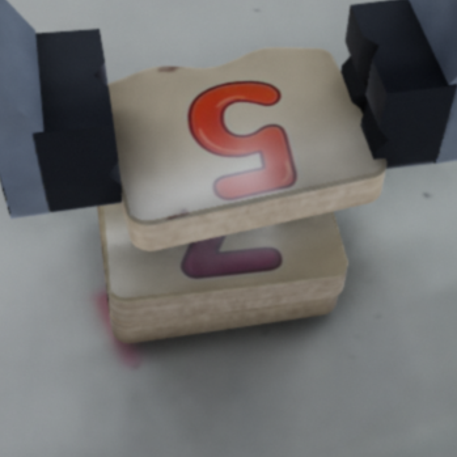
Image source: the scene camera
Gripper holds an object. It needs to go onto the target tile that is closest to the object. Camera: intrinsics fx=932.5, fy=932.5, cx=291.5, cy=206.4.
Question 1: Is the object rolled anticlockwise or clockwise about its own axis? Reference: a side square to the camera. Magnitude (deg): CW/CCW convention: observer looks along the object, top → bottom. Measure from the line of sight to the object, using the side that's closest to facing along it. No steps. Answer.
17° anticlockwise
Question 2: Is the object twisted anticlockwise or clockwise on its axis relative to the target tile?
anticlockwise
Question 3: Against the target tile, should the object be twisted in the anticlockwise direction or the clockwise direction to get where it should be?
clockwise
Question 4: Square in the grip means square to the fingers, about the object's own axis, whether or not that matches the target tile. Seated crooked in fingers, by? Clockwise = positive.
-6°
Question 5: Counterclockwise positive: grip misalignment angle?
+6°
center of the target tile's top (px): (218, 213)
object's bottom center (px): (236, 152)
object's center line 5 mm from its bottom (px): (236, 127)
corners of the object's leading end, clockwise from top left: (93, 106), (320, 65), (387, 200), (134, 256)
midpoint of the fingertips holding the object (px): (237, 159)
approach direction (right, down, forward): [-0.07, 0.64, 0.77]
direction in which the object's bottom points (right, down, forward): [-0.06, 0.63, 0.78]
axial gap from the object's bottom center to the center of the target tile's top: 13 mm
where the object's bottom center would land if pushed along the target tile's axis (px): (234, 211)
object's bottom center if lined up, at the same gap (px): (219, 154)
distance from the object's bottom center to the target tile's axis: 2 mm
